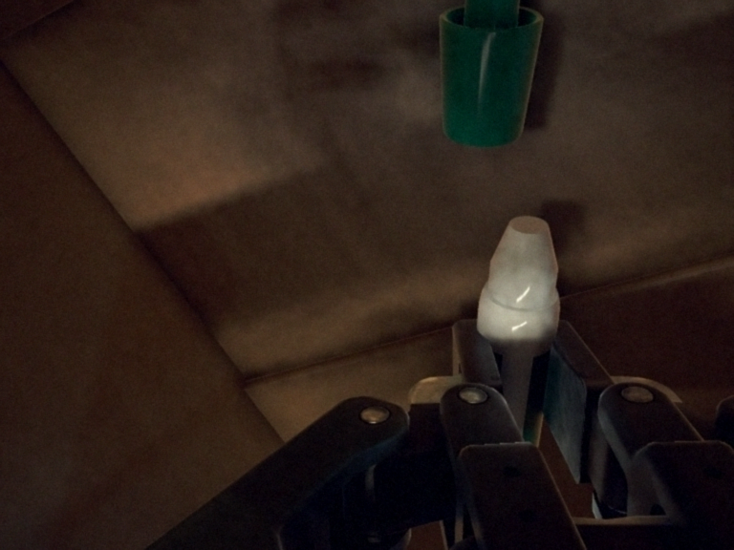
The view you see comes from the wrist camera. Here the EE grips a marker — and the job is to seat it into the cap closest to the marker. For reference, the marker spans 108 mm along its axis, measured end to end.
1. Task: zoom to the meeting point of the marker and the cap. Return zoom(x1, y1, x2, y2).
zoom(390, 50, 710, 370)
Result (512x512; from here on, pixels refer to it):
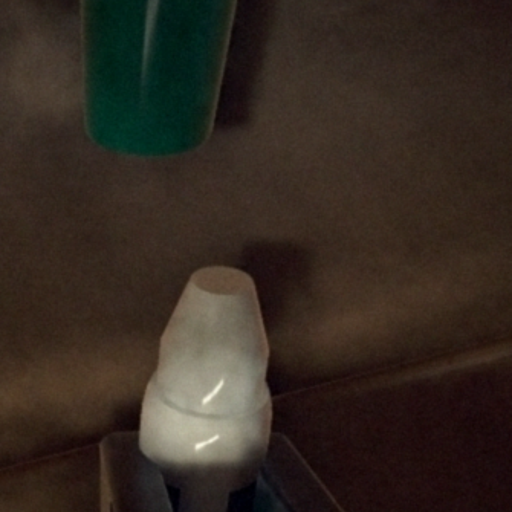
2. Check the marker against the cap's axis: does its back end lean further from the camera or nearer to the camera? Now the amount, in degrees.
3° nearer
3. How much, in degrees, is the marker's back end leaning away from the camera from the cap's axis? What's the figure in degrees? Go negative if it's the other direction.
-3
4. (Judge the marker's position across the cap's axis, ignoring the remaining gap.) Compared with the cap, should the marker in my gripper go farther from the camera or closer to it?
It should go farther from the camera.
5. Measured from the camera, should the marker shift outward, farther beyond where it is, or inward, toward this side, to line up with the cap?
Outward
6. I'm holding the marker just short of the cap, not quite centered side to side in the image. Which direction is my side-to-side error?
Rightward.
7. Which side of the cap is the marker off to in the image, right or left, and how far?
Right, 11.4 mm
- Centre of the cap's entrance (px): x=147, y=130
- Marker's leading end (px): x=222, y=280
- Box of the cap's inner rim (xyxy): [90, 108, 205, 153]
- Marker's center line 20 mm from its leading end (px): x=206, y=406
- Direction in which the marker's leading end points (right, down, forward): [-0.02, -0.85, -0.53]
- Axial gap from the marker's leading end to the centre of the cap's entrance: 16.9 mm
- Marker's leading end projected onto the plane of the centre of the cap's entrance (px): x=237, y=160
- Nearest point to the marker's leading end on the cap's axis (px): x=138, y=245
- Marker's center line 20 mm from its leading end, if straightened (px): x=206, y=402
